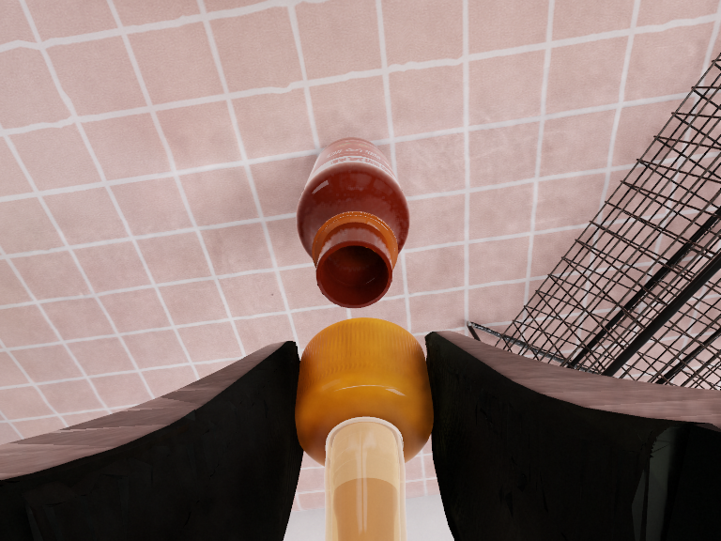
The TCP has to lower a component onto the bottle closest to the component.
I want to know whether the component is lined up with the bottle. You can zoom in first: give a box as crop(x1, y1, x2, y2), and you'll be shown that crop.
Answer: crop(140, 131, 550, 541)
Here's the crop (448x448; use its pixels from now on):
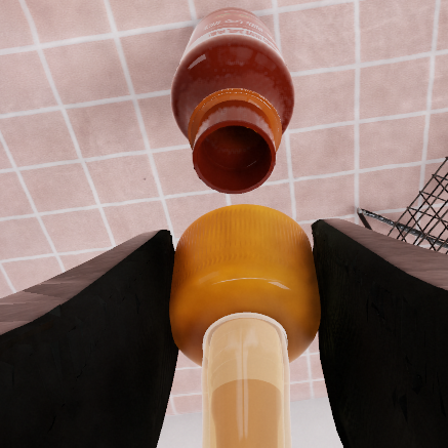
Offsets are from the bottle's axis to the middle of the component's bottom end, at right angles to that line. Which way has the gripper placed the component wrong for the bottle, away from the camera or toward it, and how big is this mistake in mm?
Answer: Away from the camera, 10.6 mm.
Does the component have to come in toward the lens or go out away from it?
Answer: in
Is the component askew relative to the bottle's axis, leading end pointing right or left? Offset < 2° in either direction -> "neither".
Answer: neither
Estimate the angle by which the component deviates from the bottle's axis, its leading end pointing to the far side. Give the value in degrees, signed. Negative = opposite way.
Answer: 0
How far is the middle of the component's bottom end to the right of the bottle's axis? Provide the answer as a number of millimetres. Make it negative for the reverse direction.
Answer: 1.6
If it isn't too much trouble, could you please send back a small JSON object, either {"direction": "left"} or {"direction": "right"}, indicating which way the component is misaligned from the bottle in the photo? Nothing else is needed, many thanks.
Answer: {"direction": "right"}
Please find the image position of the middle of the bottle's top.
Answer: [234, 159]
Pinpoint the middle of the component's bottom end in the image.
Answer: [243, 258]
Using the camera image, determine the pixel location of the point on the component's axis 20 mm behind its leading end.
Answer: [247, 332]
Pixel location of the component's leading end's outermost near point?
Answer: [242, 202]
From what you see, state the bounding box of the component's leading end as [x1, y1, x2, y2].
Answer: [175, 202, 311, 306]
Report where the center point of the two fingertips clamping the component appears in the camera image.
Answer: [244, 273]
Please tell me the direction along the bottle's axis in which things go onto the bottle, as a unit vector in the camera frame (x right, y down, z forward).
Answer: [-0.02, -0.46, 0.89]
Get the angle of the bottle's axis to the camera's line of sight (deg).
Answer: 28
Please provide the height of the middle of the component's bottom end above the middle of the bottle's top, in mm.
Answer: 30.0
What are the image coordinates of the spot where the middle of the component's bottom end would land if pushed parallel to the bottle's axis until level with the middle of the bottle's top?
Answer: [240, 189]
